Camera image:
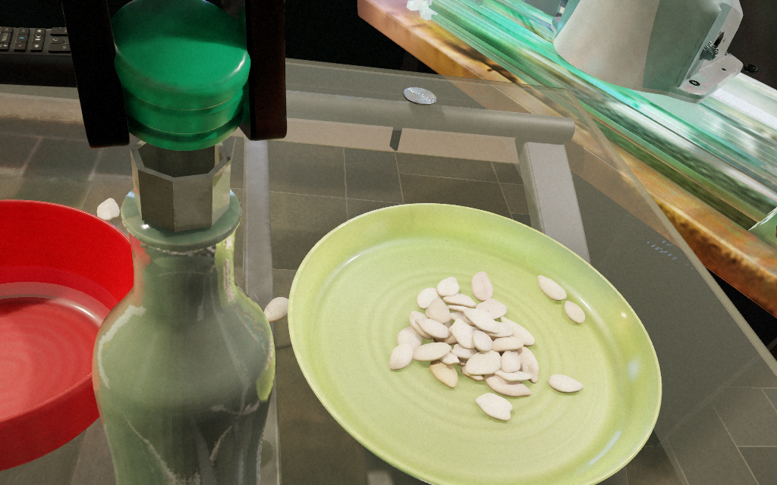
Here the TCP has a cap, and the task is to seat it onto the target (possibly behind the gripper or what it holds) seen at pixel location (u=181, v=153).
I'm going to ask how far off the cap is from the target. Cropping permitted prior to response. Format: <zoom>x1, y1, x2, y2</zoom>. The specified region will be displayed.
<zoom>60, 0, 370, 310</zoom>
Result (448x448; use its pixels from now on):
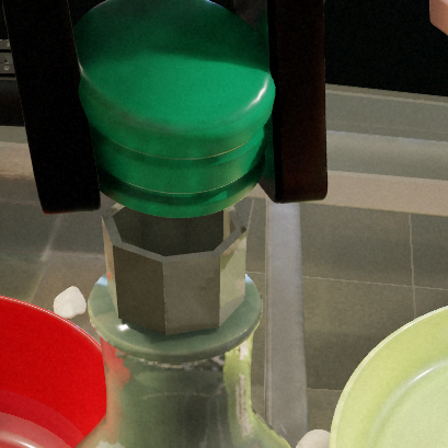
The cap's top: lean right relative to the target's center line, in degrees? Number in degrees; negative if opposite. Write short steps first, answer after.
Leading end at (172, 146)
10 mm back along its center line: (173, 93)
If it were straight, that would be at (170, 78)
The difference has a component of 2.6 px right
At about 8.08 px/mm, that's 2.6 / 8.08 = 0.3 mm
Its top leans asin(0.3 / 10) = 2° that way, so its leading end points left
Answer: +2
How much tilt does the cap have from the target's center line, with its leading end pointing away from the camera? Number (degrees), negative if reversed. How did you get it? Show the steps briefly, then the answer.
If it were straight, the cap would be seen about 61° from end-on
It's seen about 42° from end-on
Its top leans 61 - 42 = 19° towards the camera, so its leading end points away from the camera
Answer: +19
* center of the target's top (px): (175, 222)
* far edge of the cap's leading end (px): (171, 79)
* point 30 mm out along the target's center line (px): (169, 22)
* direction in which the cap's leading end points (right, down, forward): [-0.29, 0.50, 0.82]
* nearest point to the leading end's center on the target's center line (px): (173, 146)
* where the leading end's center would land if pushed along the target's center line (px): (174, 221)
